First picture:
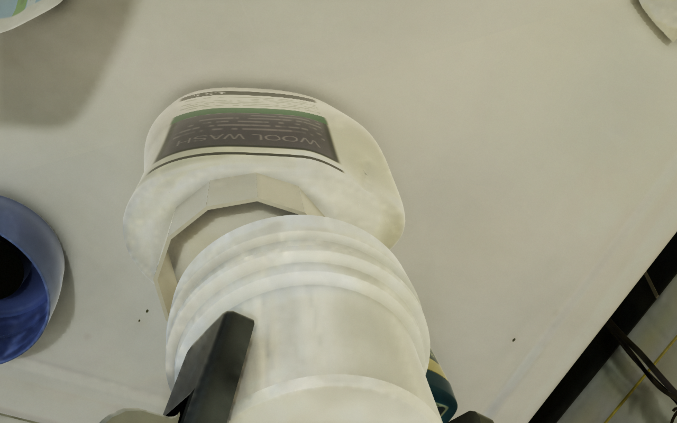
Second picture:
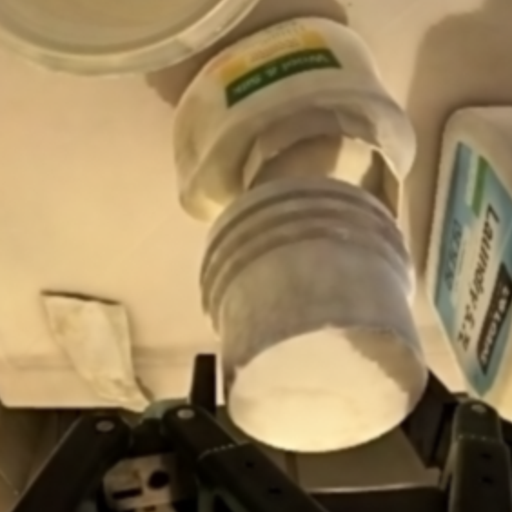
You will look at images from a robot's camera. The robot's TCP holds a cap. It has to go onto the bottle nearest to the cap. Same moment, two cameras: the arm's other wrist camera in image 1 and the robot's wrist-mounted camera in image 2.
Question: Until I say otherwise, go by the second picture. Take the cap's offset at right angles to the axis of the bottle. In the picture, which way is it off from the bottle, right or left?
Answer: left
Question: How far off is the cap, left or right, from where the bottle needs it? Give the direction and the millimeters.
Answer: 13.1 mm left
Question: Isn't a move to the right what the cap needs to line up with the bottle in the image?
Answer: Yes
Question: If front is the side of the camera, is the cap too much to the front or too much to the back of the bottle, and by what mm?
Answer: Too much to the back, 5.0 mm.
